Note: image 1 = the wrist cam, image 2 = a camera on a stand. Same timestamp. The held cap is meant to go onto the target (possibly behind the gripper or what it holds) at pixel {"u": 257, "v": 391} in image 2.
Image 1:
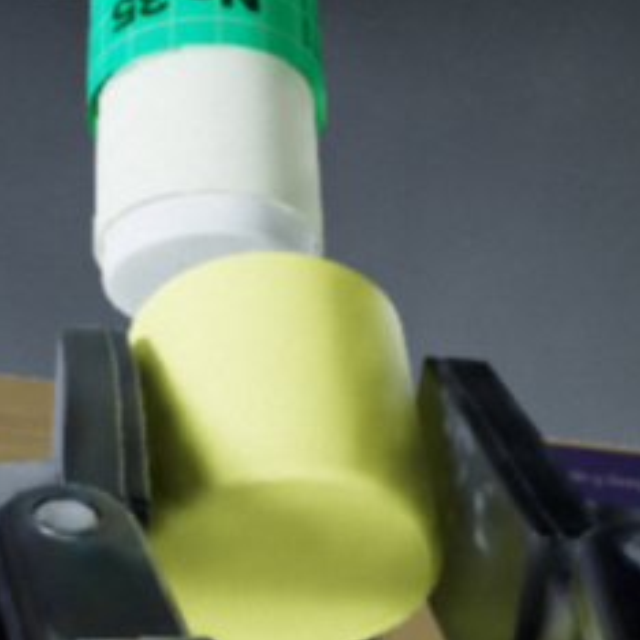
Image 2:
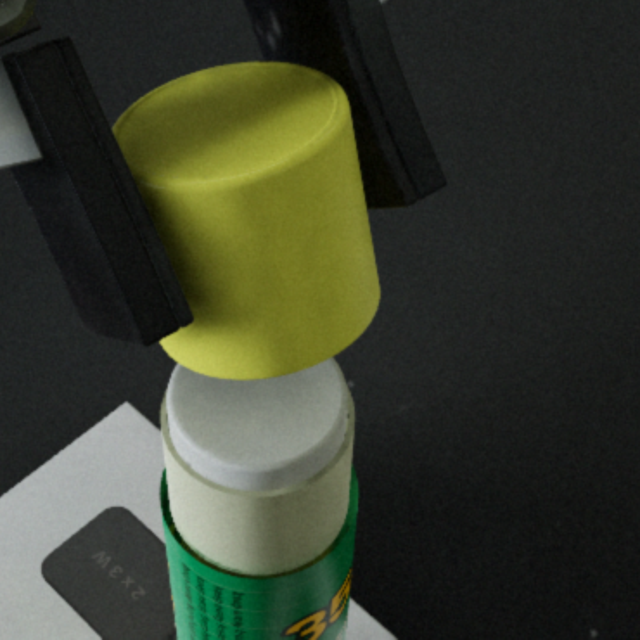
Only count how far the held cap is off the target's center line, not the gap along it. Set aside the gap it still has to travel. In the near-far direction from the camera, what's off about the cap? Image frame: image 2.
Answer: It's too far from the camera.
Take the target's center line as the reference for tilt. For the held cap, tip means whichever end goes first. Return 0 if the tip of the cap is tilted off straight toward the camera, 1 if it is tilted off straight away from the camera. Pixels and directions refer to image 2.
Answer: 0
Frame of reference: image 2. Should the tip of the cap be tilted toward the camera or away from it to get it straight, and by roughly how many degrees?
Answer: Away from the camera, 13°
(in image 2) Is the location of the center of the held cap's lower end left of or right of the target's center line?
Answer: Right
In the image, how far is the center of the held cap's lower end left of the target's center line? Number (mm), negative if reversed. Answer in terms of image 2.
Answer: -1.5
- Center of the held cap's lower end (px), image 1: (263, 350)
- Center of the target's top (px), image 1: (209, 288)
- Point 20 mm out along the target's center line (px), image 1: (212, 448)
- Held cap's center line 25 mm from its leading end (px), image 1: (282, 538)
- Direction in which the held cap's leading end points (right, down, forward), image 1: [0.03, -0.62, 0.78]
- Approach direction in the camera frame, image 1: [0.04, -0.81, 0.58]
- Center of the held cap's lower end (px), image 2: (266, 305)
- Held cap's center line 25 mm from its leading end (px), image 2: (231, 145)
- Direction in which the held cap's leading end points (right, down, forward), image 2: [0.19, 0.80, 0.57]
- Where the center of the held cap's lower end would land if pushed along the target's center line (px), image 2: (267, 352)
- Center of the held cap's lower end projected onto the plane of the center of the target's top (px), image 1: (260, 271)
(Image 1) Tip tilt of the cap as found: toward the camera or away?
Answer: As found, the tip is tilted 16° away from the camera.
